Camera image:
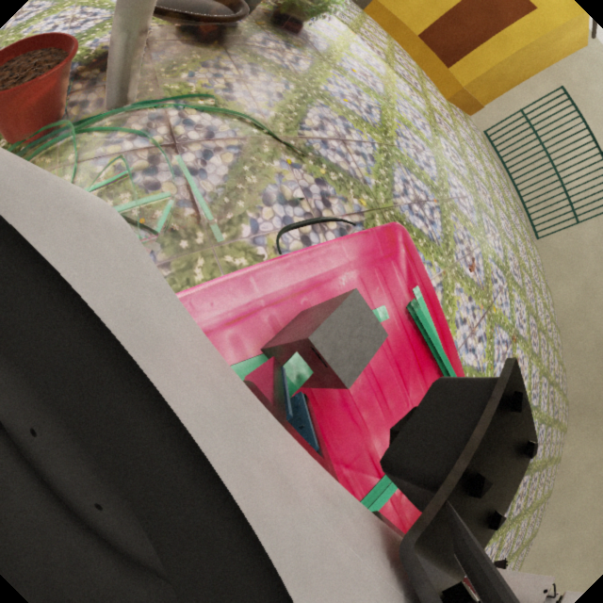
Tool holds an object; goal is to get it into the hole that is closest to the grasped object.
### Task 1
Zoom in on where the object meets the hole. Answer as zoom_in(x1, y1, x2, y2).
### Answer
zoom_in(260, 290, 360, 390)
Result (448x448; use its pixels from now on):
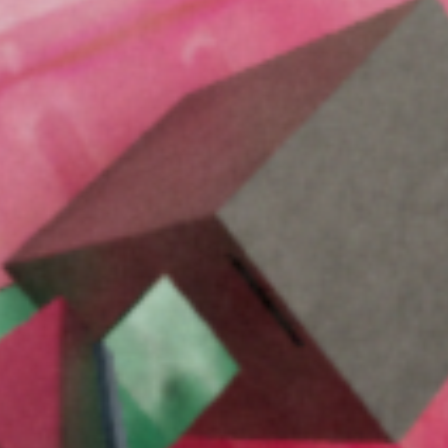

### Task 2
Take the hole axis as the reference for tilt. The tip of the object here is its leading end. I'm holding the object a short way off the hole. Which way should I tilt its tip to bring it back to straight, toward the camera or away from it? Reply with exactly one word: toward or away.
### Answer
toward

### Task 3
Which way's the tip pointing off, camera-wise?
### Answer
Away from the camera.
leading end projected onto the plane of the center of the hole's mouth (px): (247, 273)
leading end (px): (201, 323)
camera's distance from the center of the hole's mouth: 16.2 cm
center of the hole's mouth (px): (265, 299)
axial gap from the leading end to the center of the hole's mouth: 9.4 mm
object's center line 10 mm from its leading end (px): (152, 377)
